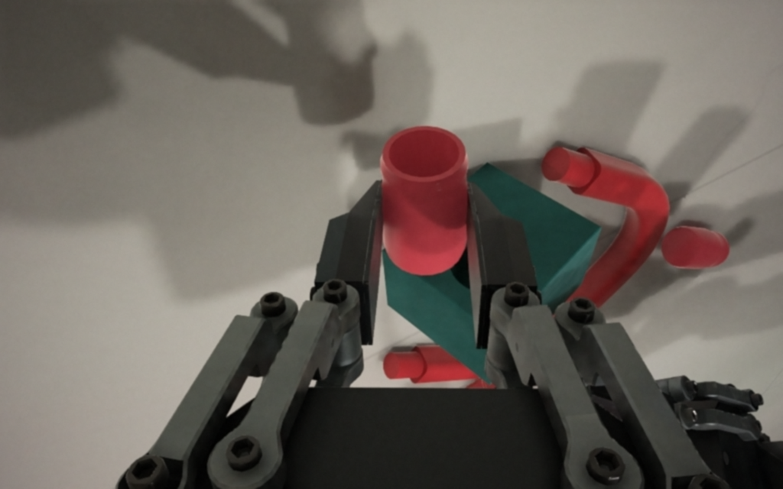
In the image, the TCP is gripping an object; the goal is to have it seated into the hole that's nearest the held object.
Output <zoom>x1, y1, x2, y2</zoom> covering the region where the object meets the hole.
<zoom>210, 70, 590, 450</zoom>
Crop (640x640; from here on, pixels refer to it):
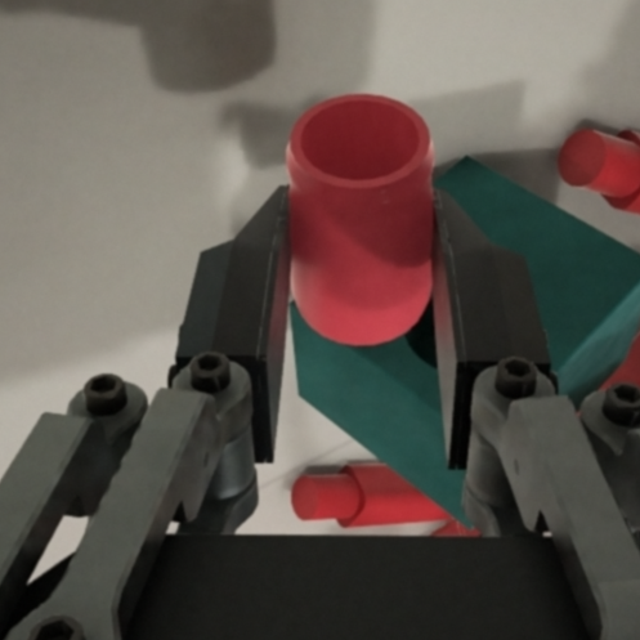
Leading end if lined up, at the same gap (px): (475, 242)
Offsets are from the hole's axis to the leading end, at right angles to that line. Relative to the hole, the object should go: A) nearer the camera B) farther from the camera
B
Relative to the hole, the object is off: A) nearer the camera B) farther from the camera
A
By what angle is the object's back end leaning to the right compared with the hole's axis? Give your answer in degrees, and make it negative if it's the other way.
0
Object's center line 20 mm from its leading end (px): (360, 229)
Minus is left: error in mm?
-22.3 mm
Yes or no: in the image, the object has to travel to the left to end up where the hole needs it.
No
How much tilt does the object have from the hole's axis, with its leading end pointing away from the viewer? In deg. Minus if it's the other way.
-1
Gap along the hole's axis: 28.2 mm
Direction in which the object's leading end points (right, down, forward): [0.05, 0.64, 0.77]
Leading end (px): (361, 297)
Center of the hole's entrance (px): (464, 324)
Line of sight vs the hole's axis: 37°
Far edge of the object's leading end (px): (366, 249)
